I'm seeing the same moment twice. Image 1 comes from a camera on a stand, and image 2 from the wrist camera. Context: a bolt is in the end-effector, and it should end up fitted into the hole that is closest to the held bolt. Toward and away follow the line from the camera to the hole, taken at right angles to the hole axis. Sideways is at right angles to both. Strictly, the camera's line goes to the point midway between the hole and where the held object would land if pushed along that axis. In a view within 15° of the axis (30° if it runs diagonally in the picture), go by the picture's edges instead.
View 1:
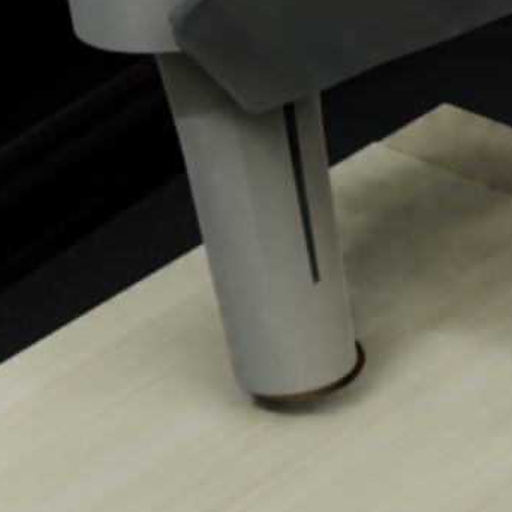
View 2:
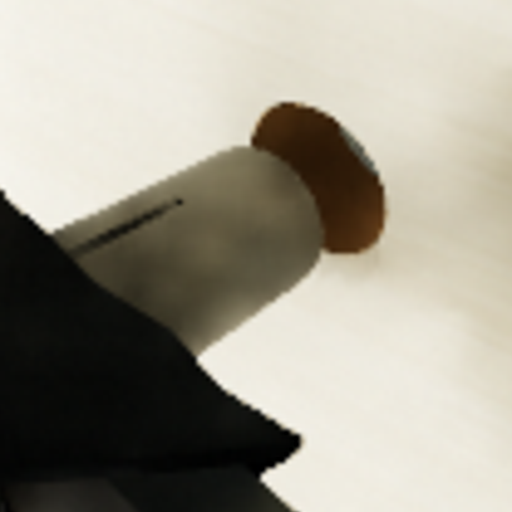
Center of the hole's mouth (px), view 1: [299, 363]
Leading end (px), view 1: [296, 370]
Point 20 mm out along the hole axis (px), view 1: [278, 218]
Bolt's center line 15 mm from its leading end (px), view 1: [273, 251]
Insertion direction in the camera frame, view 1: [0.15, 0.82, 0.56]
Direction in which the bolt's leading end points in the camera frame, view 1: [0.19, 0.89, 0.41]
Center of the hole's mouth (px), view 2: [316, 180]
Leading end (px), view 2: [259, 217]
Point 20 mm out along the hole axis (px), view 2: [159, 289]
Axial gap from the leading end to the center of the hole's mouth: 3.1 mm
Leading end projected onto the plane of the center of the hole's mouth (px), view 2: [282, 201]
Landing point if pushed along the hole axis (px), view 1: [299, 392]
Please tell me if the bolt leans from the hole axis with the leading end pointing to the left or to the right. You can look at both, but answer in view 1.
Right
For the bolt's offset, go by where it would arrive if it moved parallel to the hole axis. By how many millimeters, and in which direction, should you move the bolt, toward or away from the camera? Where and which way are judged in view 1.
6.0 mm away from the camera
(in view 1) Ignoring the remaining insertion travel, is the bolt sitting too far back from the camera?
No.
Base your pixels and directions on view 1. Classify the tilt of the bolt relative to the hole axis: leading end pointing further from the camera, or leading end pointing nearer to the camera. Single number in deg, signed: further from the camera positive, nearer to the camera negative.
-10
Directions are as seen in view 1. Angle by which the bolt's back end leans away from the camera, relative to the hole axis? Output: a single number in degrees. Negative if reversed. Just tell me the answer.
10
